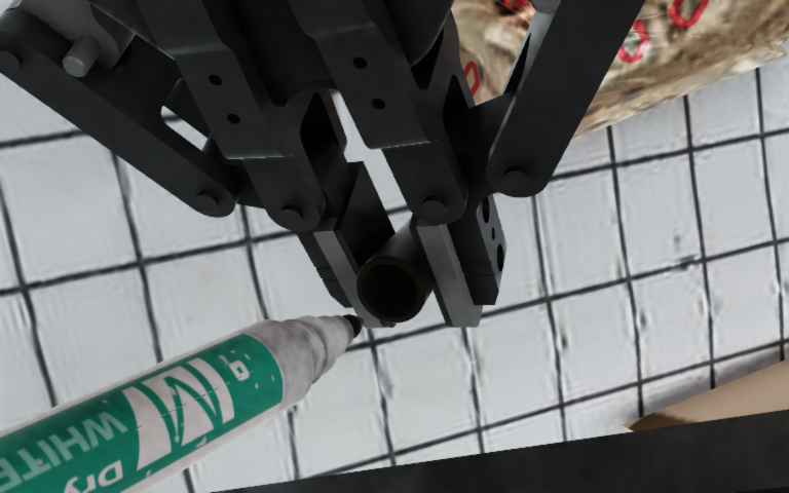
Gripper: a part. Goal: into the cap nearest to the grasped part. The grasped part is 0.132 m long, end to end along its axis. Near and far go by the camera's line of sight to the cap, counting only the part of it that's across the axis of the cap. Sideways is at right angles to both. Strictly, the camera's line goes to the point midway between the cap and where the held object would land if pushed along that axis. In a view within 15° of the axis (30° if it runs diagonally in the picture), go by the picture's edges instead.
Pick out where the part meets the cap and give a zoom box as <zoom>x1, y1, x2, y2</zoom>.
<zoom>270, 200, 480, 410</zoom>
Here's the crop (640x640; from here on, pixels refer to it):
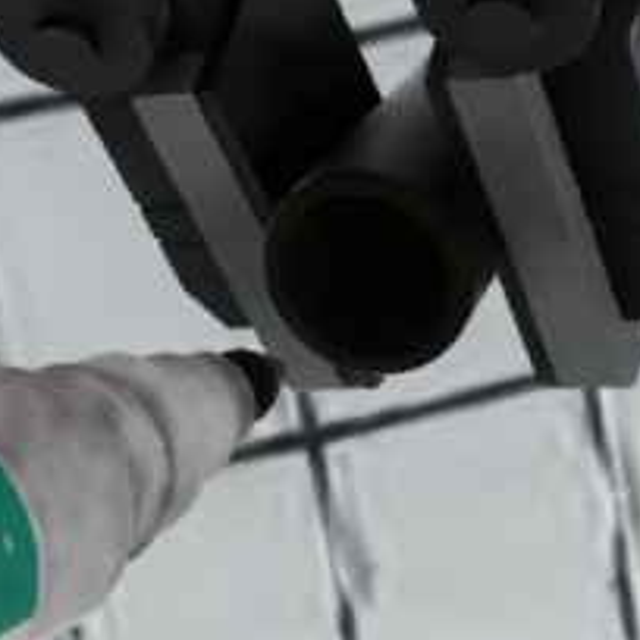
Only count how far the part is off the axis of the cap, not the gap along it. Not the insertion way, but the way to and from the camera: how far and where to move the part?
2 mm farther from the camera
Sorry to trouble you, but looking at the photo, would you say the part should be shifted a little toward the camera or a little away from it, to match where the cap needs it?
away
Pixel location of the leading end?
(277, 368)
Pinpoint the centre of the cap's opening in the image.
(364, 277)
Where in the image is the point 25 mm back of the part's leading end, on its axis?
(51, 481)
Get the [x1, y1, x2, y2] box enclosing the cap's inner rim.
[279, 193, 451, 359]
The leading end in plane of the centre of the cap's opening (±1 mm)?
No
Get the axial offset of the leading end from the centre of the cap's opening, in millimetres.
19 mm
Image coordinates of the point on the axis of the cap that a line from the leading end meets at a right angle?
(270, 399)
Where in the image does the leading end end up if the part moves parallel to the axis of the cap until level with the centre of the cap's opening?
(371, 248)
